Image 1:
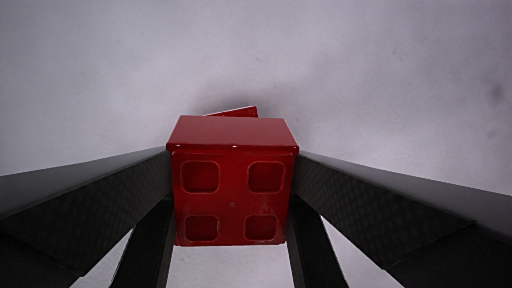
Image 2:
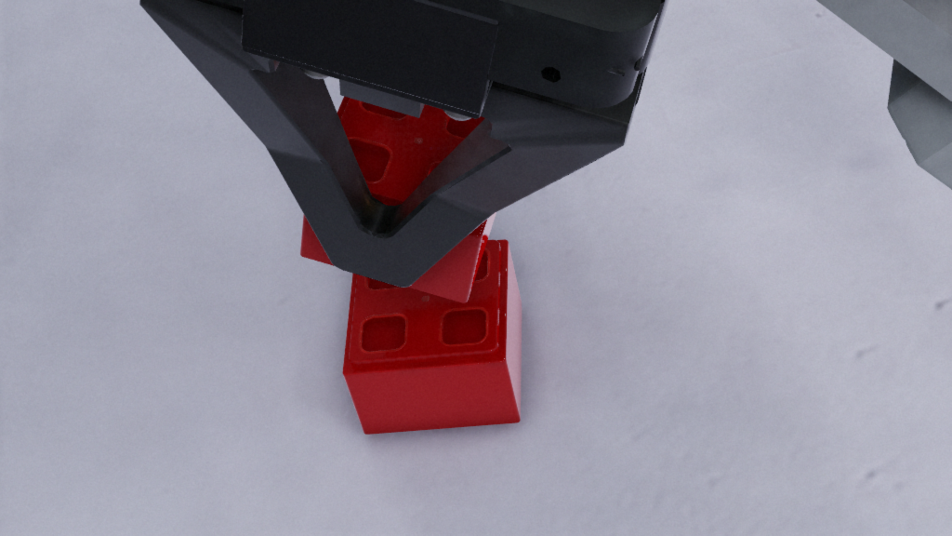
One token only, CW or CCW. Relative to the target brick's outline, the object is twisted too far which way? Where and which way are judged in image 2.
CW

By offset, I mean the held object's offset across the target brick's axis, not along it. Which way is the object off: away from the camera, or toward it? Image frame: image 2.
away

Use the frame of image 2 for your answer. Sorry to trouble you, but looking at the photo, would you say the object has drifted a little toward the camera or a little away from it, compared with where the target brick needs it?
away

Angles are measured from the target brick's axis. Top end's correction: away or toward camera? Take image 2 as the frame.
away

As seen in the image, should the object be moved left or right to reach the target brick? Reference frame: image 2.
Left

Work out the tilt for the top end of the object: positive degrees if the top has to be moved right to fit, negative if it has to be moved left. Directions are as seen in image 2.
-16°
